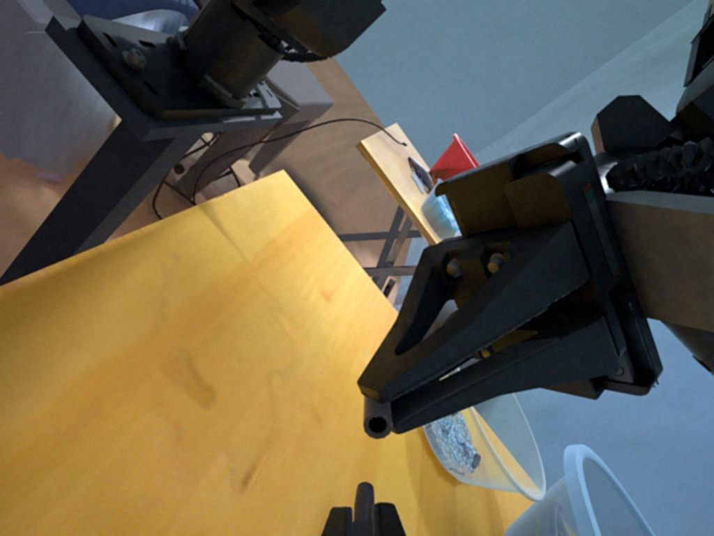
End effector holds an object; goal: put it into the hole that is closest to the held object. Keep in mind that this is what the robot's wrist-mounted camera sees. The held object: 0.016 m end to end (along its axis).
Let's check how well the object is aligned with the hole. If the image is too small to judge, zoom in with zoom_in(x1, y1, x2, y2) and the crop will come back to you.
zoom_in(270, 346, 460, 536)
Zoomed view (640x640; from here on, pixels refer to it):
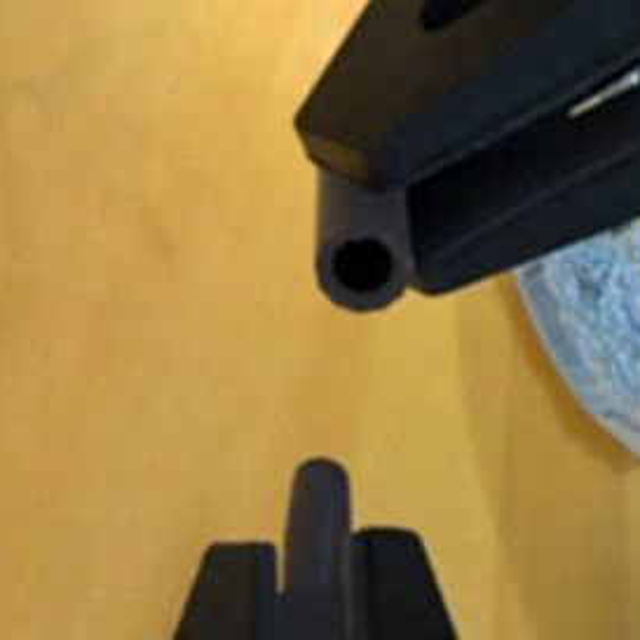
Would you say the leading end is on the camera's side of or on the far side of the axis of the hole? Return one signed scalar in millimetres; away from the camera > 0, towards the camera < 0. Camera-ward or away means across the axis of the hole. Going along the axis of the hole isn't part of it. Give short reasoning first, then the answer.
Leading end at (321, 482), hole at (363, 269)
Gap along the axis ≈ 14.5 mm
Pushed straight in, it lands at (326, 358)
Its miss has a component of 90.2 px away from the camera
Scale that way ≈ 10.29 px/mm
Offset = 90.2 / 10.29 = 8.8 mm
=> 8.8
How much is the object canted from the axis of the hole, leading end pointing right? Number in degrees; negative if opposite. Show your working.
Leading end at (321, 482)
10 mm back along its center line: (315, 591)
If it were straight, that would be at (316, 590)
The difference has a component of 1.5 px left
At about 14.36 px/mm, that's 1.5 / 14.36 = 0.1 mm
Its tail end leans asin(0.1 / 10) = 1° that way, so its leading end points right
=> 1
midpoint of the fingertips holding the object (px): (311, 592)
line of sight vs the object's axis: 41 degrees
